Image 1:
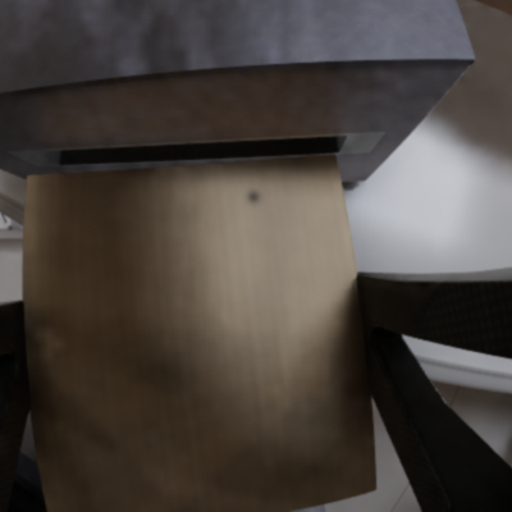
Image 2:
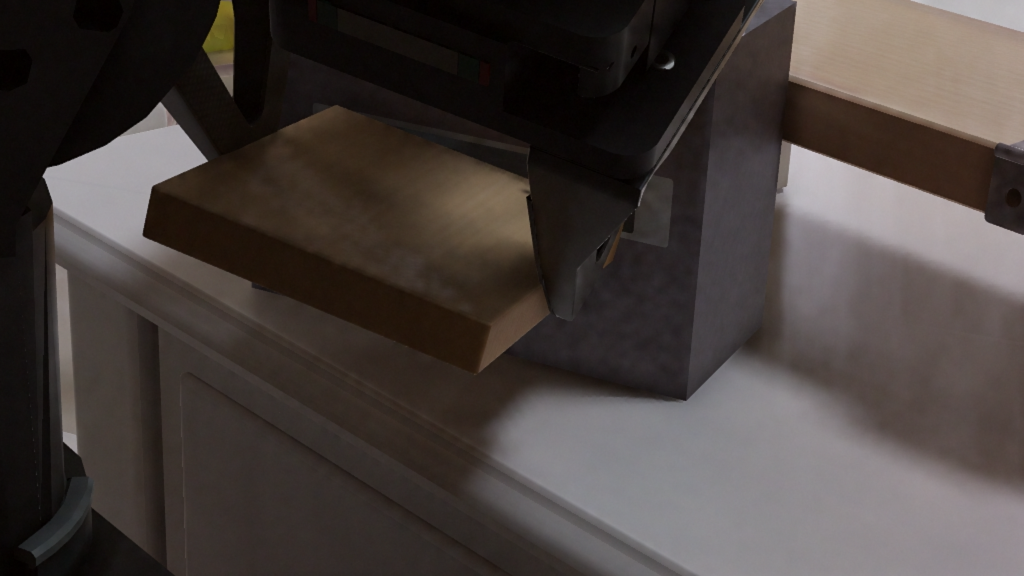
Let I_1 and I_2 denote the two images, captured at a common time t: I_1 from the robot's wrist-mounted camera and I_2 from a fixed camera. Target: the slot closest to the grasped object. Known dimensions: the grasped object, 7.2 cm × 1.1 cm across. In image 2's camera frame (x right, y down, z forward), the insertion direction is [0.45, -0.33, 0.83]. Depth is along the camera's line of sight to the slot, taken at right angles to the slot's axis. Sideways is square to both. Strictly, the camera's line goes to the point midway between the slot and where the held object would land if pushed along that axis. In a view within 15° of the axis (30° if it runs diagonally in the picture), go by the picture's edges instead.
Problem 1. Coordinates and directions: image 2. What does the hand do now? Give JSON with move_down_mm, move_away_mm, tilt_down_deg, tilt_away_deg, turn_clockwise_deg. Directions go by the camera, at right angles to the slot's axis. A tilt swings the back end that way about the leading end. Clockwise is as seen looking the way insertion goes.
{"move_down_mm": -0.2, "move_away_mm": -0.9, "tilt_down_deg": 0, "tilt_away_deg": 7, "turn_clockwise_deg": -11}
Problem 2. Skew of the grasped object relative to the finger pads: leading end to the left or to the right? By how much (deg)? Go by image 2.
0°
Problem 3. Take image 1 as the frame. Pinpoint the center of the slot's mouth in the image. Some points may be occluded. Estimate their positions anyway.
(182, 152)
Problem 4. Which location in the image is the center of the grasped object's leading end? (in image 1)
(180, 173)
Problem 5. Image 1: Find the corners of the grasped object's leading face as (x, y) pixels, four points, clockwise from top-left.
(25, 174), (336, 153), (323, 169), (43, 188)
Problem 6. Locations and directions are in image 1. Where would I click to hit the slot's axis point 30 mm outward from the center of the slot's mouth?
(180, 284)
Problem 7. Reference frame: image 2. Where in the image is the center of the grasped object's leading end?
(472, 181)
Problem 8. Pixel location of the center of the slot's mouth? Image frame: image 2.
(484, 172)
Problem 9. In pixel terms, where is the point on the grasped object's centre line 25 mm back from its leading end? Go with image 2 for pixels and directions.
(427, 208)
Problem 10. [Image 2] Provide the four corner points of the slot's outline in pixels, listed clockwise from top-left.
(343, 114), (637, 178), (633, 234), (342, 167)
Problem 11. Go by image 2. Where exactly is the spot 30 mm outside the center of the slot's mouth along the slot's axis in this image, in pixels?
(418, 213)
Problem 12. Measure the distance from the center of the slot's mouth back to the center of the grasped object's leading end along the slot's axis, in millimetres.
4.7
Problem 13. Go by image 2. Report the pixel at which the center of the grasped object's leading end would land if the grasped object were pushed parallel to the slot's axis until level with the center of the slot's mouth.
(482, 175)
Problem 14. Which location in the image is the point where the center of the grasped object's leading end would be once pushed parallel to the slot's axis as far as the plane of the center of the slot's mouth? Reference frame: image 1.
(180, 153)
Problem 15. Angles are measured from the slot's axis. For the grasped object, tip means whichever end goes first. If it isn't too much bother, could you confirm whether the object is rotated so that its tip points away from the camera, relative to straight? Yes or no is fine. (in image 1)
Yes
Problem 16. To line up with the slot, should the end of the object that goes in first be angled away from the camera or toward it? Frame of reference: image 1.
toward
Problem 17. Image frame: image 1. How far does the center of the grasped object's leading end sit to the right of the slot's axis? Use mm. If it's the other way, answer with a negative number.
-0.4
